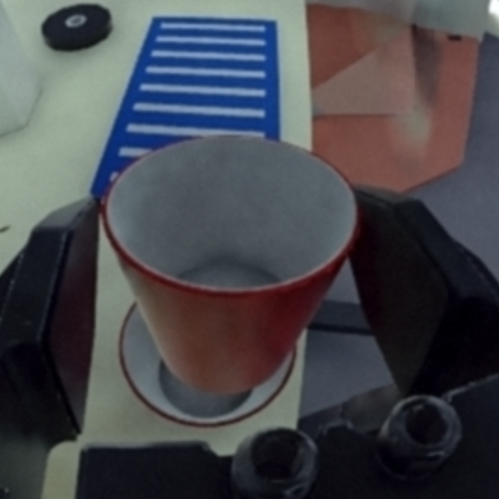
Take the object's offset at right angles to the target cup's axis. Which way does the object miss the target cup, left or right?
right
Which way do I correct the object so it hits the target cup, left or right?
left
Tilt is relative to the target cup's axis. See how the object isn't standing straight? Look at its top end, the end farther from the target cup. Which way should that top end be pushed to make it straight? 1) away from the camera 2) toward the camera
2
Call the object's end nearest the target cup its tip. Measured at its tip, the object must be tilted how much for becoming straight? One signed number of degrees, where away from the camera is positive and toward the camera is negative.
+16°
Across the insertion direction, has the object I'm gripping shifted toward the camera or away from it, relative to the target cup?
It has shifted toward the camera.
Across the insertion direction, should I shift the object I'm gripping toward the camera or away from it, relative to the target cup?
I should shift it away from the camera.
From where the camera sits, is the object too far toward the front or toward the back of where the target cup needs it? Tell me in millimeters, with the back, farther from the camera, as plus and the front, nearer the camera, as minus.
-4 mm
